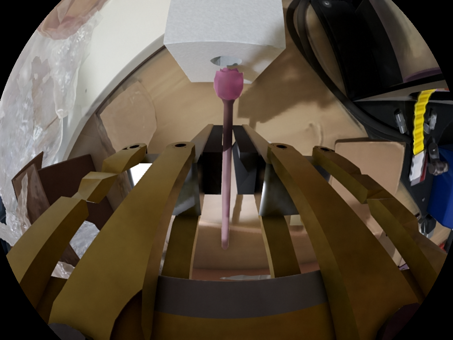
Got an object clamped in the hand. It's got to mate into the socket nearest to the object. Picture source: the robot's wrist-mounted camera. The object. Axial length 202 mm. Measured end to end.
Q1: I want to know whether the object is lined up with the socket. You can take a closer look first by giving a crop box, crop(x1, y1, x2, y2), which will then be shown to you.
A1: crop(170, 30, 320, 180)
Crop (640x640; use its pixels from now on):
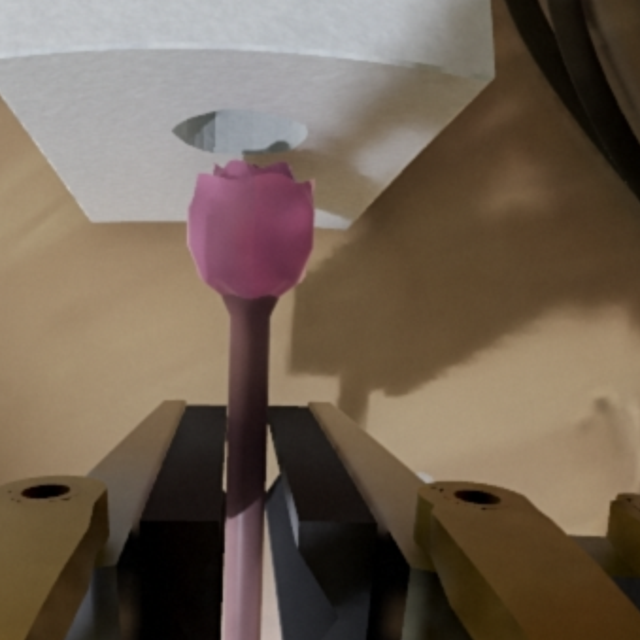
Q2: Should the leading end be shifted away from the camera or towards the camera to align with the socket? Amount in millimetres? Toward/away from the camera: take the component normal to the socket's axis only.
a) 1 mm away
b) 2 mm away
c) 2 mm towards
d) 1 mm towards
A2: c
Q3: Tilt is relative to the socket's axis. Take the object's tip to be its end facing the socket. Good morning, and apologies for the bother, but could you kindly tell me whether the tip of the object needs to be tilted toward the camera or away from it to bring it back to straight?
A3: Away
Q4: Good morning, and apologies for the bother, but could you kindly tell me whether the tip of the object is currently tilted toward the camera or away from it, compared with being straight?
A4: Toward
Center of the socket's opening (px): [241, 134]
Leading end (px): [253, 162]
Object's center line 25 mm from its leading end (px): [250, 310]
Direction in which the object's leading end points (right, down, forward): [0.02, -0.85, -0.52]
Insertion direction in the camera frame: [0.03, -0.96, -0.29]
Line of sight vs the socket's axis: 69°
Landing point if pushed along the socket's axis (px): [254, 137]
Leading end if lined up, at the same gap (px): [240, 158]
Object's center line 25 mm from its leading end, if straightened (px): [248, 310]
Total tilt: 15°
